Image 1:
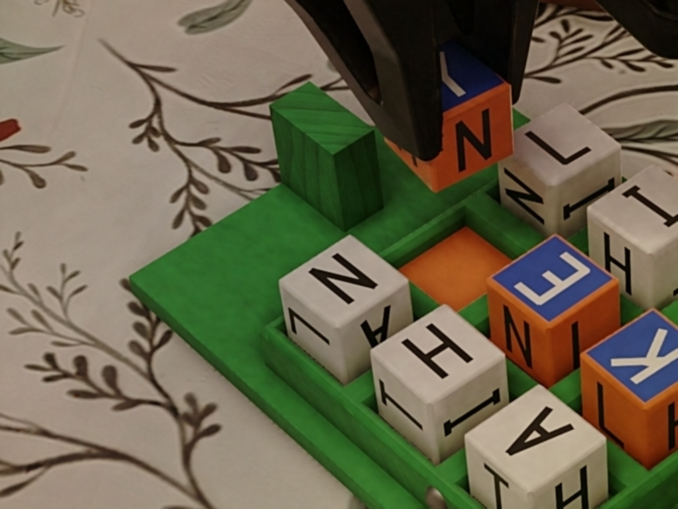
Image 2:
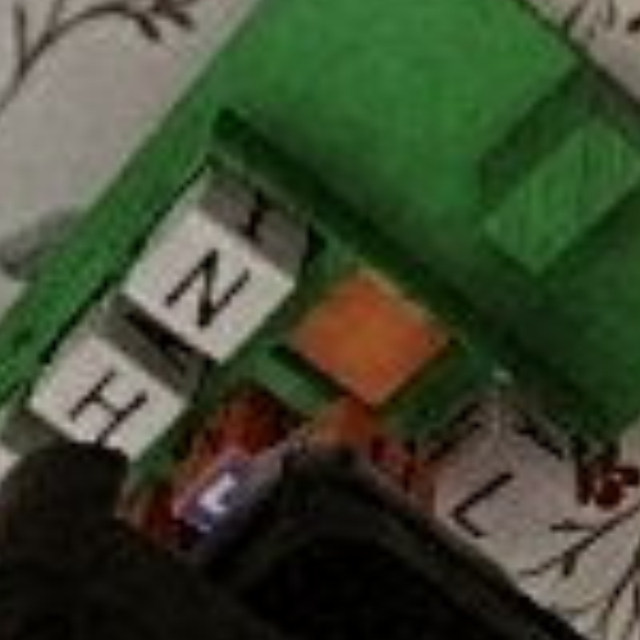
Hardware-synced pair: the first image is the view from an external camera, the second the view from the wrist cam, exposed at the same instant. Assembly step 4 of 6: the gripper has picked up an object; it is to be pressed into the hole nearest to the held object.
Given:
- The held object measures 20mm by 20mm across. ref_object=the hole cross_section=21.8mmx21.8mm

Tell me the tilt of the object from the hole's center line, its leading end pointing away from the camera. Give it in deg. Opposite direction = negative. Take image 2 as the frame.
-1.6
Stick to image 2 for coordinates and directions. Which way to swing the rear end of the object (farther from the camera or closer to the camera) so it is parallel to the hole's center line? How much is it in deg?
Closer, 1.6 degrees
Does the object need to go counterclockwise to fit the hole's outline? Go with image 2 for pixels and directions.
Yes
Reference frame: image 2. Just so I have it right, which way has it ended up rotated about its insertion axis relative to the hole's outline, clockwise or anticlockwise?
Clockwise
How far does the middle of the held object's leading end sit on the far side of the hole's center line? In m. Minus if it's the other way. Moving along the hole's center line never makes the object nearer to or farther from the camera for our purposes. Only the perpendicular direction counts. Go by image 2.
0.0002
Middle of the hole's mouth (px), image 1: (459, 258)
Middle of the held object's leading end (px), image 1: (449, 148)
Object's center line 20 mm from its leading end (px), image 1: (443, 76)
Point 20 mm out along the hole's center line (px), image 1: (452, 190)
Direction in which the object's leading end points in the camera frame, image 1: [0.09, 0.69, 0.72]
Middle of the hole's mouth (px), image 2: (365, 351)
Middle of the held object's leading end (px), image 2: (346, 468)
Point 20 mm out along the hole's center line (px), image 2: (354, 420)
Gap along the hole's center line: 0.0318 m
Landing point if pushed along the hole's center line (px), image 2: (364, 352)
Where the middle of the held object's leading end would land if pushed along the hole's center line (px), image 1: (460, 258)
